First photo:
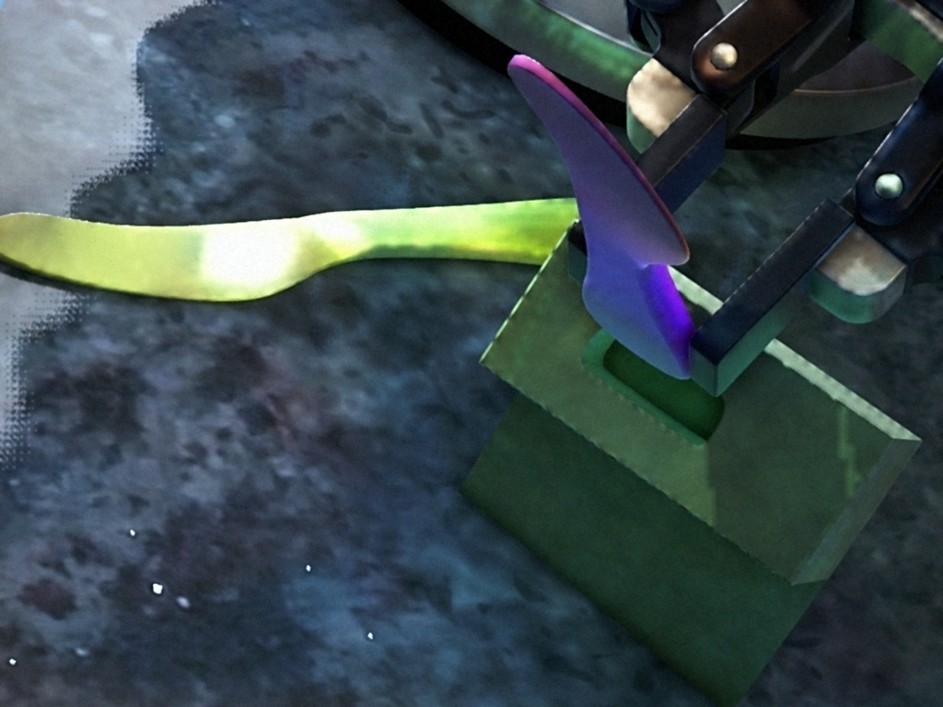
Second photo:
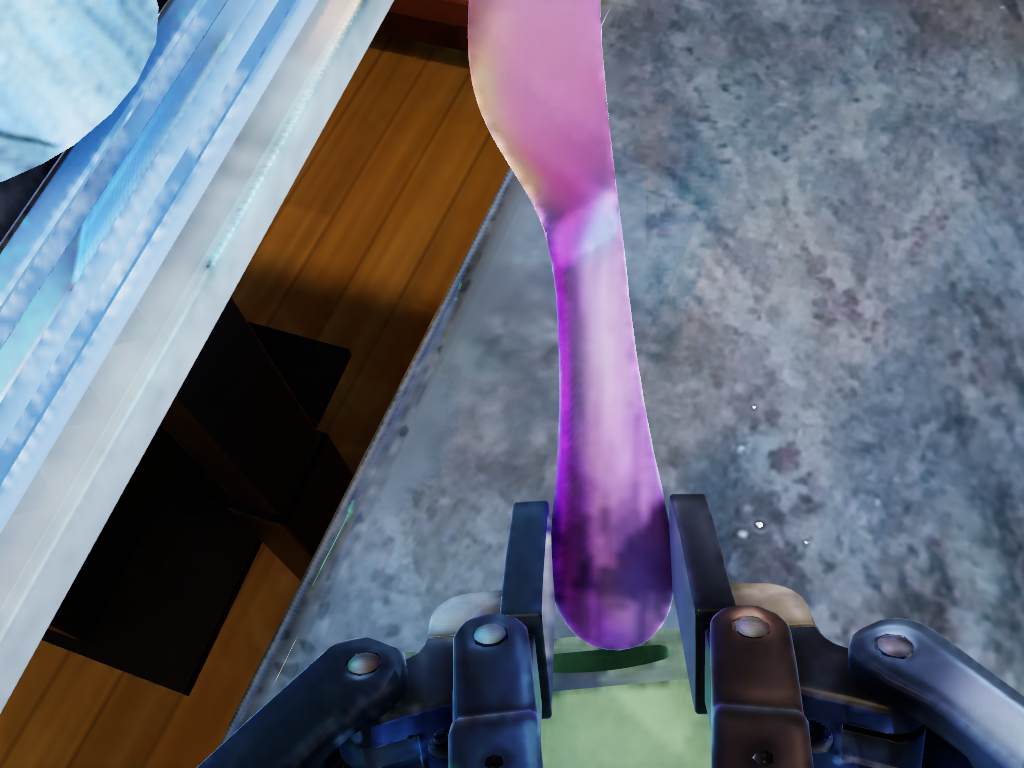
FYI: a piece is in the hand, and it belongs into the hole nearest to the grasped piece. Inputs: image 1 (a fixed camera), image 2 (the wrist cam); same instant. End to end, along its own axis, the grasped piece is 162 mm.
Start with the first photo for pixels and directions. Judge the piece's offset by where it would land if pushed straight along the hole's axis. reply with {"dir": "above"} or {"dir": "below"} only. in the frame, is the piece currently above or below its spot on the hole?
{"dir": "above"}

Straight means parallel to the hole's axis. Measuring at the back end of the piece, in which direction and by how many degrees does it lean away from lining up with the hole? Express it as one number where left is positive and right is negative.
-9°

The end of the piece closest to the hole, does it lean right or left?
It leans left.

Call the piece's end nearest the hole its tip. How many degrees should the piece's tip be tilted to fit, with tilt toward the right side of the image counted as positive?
9°

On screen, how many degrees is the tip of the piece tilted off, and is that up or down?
10°, down

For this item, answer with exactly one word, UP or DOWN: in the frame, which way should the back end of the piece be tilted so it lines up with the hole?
DOWN

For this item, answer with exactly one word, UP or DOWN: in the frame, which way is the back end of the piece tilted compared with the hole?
UP
